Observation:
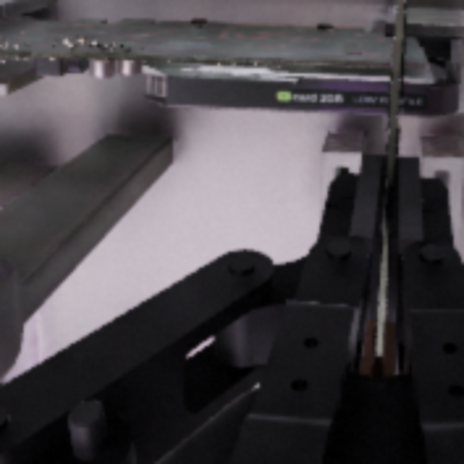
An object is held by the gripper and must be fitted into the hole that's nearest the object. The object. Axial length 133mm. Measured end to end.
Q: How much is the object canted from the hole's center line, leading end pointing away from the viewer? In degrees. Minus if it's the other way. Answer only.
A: 11

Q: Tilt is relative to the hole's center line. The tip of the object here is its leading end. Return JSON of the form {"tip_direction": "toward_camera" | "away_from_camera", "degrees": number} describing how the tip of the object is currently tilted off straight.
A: {"tip_direction": "away_from_camera", "degrees": 11}

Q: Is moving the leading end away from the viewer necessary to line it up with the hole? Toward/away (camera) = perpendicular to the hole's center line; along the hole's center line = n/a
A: Yes

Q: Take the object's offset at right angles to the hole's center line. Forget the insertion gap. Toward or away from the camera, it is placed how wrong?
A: Too much toward the camera
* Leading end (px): (381, 310)
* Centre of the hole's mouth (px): (378, 349)
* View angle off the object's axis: 34 deg
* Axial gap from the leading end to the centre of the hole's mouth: 23.6 mm
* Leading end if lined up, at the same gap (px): (381, 296)
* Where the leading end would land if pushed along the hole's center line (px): (378, 364)
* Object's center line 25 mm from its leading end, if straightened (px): (384, 248)
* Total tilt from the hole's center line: 11 deg
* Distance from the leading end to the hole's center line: 6.0 mm
